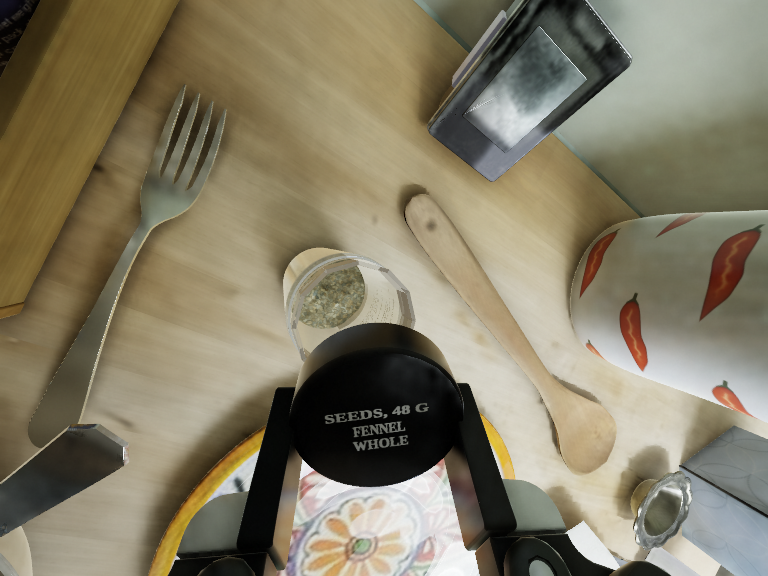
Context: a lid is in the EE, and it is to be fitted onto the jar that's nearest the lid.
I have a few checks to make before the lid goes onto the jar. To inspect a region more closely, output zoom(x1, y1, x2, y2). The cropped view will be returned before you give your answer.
zoom(190, 220, 510, 540)
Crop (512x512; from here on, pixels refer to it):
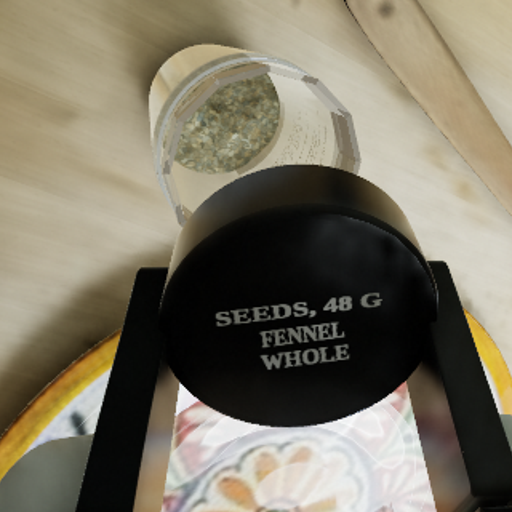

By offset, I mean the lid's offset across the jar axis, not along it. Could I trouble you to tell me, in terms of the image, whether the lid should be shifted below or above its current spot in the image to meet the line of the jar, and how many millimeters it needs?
Above, 18.5 mm

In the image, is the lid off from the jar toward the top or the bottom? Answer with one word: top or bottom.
bottom

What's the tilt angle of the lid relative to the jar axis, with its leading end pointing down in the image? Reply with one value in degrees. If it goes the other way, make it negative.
-11.4

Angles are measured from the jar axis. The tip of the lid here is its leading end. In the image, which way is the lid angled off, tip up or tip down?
Tip up

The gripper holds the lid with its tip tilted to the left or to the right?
The tip is tilted to the right.

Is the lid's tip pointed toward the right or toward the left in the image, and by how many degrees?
Toward the right, 13.3°
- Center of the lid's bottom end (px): (296, 274)
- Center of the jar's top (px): (268, 166)
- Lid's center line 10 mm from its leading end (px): (300, 313)
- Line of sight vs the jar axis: 20.6°
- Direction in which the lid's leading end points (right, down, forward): [-0.09, -0.34, 0.93]
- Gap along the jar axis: 11.2 mm
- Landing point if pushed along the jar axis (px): (281, 250)
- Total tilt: 17.6°
